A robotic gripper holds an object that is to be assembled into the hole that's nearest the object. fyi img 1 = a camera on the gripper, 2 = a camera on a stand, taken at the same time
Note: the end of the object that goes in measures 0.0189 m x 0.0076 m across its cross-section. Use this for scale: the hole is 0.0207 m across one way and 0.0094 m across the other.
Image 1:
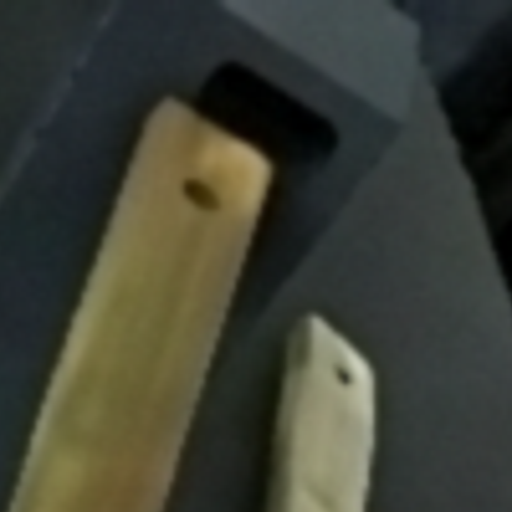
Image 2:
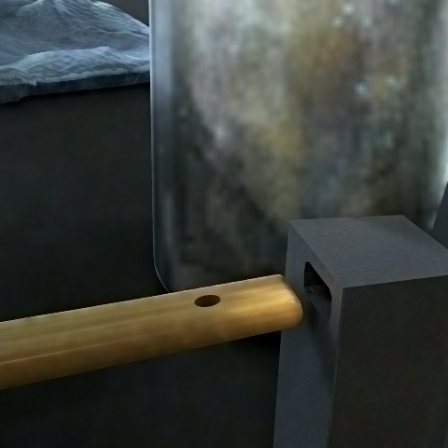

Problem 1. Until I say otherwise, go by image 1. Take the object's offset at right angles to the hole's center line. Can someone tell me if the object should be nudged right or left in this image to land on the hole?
It should be nudged right.

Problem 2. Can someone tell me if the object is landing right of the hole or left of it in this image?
It's landing left of it.

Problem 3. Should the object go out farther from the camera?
No

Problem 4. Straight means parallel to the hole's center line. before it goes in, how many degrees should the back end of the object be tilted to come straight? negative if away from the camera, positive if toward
+4°
